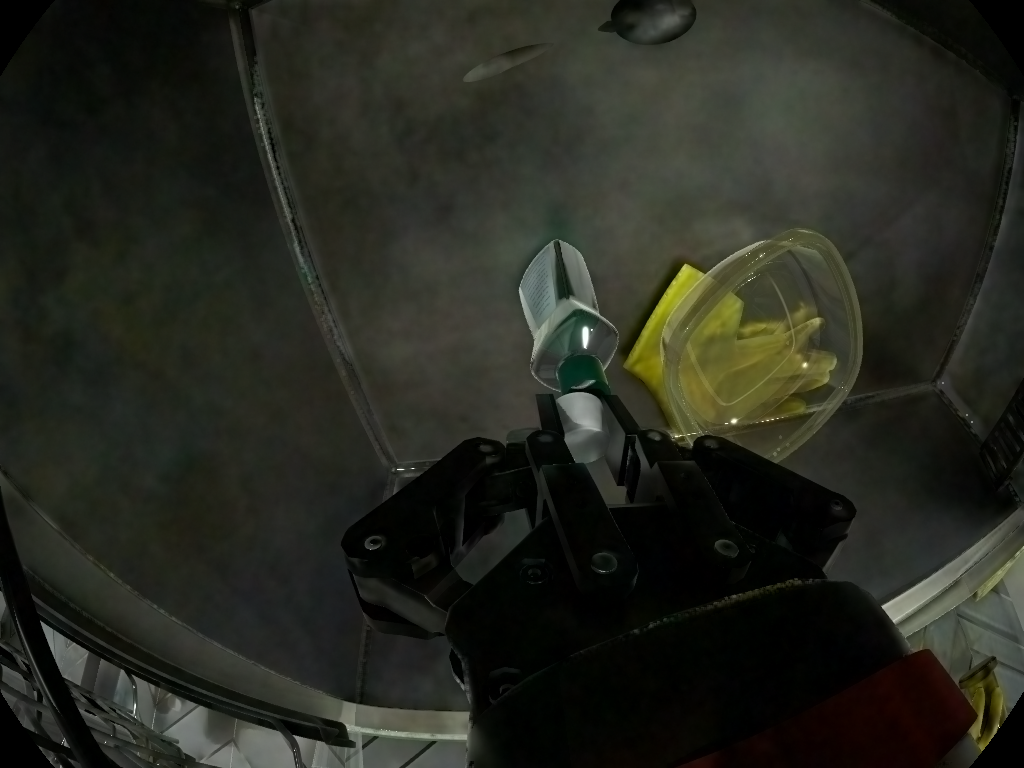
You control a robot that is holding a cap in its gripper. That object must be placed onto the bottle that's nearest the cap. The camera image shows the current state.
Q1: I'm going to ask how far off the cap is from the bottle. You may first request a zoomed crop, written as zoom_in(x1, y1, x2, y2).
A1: zoom_in(510, 350, 630, 470)
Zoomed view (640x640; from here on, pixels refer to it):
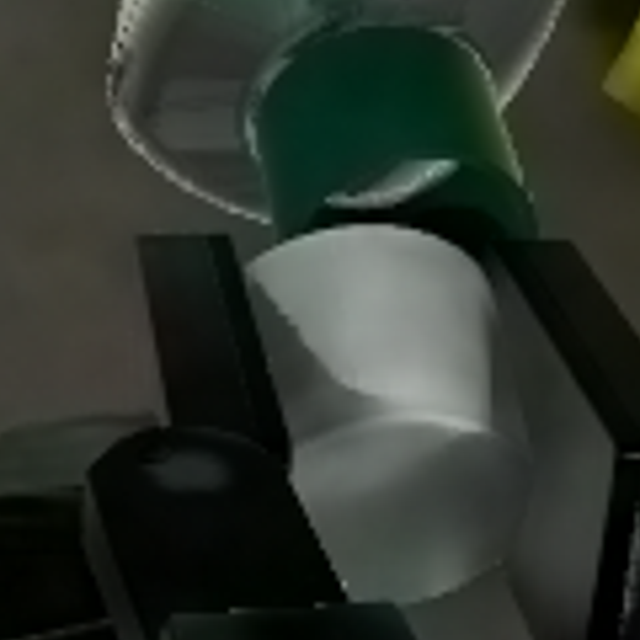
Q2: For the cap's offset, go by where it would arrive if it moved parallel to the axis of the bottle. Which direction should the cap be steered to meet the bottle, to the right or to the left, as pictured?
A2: It should be steered to the right.
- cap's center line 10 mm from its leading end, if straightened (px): (369, 422)
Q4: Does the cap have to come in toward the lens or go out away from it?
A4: in
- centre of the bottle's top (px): (411, 252)
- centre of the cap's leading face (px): (347, 329)
